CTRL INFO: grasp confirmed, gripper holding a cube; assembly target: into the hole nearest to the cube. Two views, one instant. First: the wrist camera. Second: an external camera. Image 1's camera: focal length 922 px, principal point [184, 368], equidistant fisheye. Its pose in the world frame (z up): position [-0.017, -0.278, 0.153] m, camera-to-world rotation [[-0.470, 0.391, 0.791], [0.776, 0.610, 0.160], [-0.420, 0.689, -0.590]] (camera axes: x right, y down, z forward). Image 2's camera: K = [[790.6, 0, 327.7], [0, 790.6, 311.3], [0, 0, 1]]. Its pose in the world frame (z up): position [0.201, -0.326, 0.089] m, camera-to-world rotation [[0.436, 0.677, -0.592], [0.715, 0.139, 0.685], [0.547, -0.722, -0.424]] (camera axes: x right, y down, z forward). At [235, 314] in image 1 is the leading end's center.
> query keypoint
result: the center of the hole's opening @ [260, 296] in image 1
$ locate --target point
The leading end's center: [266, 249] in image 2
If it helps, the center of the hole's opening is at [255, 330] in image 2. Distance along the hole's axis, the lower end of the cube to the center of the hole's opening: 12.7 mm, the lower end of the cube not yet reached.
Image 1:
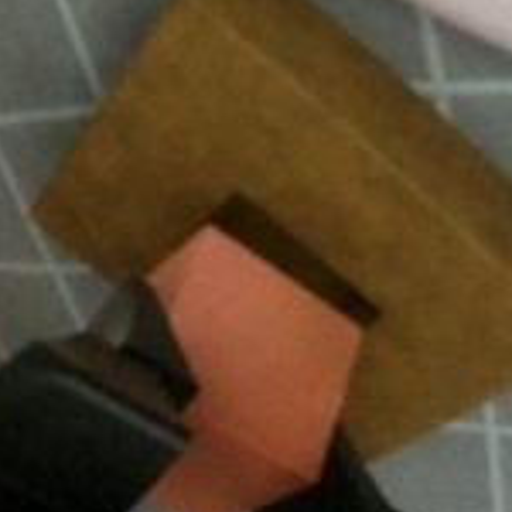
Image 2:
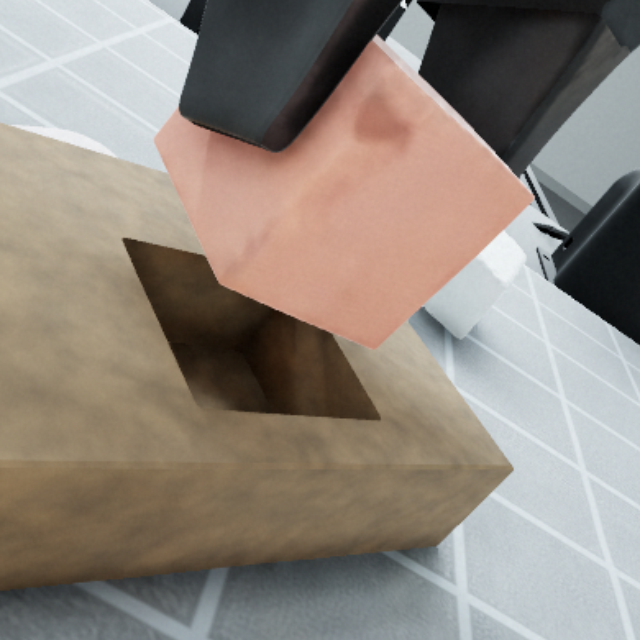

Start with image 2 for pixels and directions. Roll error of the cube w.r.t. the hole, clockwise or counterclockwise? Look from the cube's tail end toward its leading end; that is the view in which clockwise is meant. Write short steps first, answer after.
Across its leading end, its midline runs from [179, 204] to [336, 285]
Matched to the hole, that would run from [181, 208] to [334, 281]
So it's rolled about 3° clockwise
=> clockwise
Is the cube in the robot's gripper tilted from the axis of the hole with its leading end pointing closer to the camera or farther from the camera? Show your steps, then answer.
If it were straight, the cube would be seen about 66° from end-on
It's seen about 72° from end-on
Its tail end leans 72 - 66 = 6° farther from the camera, so its leading end points closer to the camera
=> closer
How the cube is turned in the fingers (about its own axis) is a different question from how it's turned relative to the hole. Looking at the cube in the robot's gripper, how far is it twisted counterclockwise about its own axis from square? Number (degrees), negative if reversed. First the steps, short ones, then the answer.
Across its leading end, its midline runs from [179, 204] to [336, 285]
Square in the fingers, that would run from [180, 206] to [335, 283]
So it's rolled about 1° clockwise
=> -1
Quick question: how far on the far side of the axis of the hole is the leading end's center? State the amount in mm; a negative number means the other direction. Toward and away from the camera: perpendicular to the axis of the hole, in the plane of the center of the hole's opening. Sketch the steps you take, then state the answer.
Image 2: leading end at [266, 249], hole at [255, 330]
Image 1: leading end at [235, 314], hole at [260, 296]
Let g be the gap along the axis, d the offset away from image 2's camera, and s the offset to the right in image 2
s ≈ -6.1 mm
In image 2 it looks 11.5 mm out along the axis: 0.87 g + 0.49 d + 0.01 s = 11.5
In image 1 it looks -2.5 mm across the axis (right is positive): 0.84 d + 0.54 s = -2.5
Solving: g = 12.8 mm, d = 0.9 mm
=> 0.9
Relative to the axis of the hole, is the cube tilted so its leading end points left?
yes
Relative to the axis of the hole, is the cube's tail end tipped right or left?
right
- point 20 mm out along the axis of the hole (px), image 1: [222, 362]
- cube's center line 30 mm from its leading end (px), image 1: [191, 444]
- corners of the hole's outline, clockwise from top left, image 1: [235, 187], [386, 314], [281, 387], [147, 280]
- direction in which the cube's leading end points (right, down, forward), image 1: [0.29, -0.79, 0.54]
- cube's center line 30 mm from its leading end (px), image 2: [397, 107]
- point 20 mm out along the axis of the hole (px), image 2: [321, 238]
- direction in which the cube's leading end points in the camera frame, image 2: [-0.67, 0.67, 0.31]
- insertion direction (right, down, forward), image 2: [-0.55, 0.72, 0.42]
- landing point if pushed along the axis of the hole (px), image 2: [226, 306]
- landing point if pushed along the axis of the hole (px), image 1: [259, 273]
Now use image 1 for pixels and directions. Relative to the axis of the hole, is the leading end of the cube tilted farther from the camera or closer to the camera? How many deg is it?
closer, 3°
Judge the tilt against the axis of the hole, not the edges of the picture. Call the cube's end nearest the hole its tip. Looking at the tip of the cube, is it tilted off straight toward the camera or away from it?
Toward
